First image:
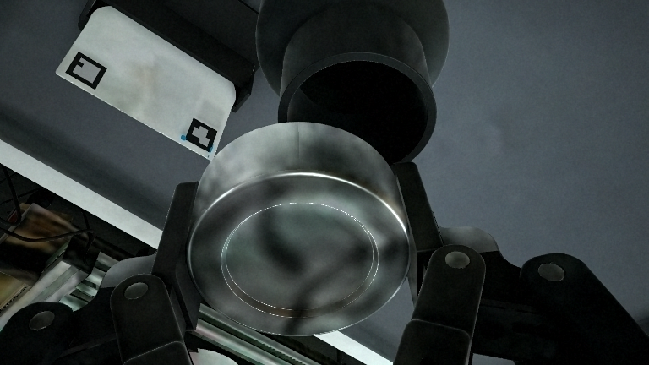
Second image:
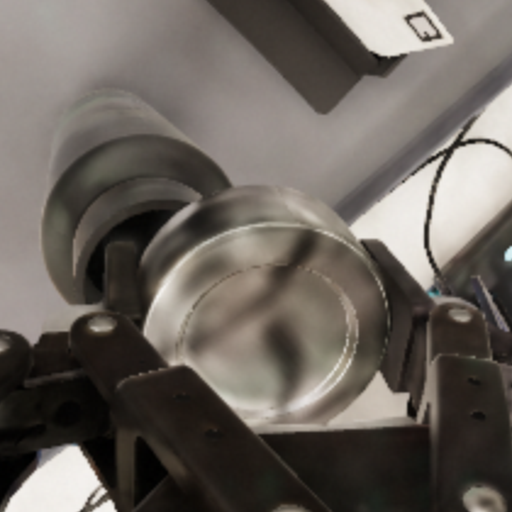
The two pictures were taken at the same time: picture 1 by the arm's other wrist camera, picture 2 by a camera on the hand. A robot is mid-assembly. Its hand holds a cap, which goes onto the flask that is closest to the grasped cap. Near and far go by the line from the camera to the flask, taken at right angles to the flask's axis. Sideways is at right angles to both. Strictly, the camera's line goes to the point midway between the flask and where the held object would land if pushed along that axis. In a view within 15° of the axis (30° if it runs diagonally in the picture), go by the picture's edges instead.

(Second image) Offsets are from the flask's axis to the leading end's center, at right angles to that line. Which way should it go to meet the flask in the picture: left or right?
Left
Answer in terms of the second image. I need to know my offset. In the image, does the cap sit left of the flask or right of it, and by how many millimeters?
Right of it, 19.1 mm
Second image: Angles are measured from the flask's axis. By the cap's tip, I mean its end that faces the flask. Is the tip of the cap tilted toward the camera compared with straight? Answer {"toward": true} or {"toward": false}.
{"toward": true}
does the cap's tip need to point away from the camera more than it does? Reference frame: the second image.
yes
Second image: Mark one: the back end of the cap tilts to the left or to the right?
left
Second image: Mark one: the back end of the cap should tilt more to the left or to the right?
right
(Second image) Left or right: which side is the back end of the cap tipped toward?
Left
